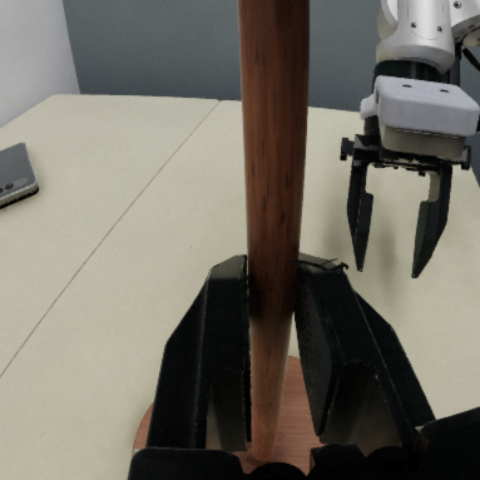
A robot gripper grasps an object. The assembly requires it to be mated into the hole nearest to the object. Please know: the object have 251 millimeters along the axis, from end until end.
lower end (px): (263, 452)
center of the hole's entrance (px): (257, 455)
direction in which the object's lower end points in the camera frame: [0.05, 0.85, 0.52]
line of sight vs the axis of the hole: 12.9°
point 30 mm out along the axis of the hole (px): (257, 442)
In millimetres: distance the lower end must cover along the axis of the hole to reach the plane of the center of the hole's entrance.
Hard to tell when looking along the axis: about 0 to 8 mm. A side view would help.
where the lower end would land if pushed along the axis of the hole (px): (263, 453)
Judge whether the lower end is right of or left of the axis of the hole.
right
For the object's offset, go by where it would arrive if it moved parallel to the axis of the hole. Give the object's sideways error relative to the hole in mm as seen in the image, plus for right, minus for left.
+4 mm
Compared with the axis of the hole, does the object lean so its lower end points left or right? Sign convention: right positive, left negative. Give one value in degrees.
-0.1
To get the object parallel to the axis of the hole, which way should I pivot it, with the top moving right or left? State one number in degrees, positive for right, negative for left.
-0.1
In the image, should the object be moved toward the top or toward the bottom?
Bottom
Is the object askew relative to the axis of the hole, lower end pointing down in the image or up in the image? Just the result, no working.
down
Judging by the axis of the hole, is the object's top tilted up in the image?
yes
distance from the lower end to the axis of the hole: 4 mm
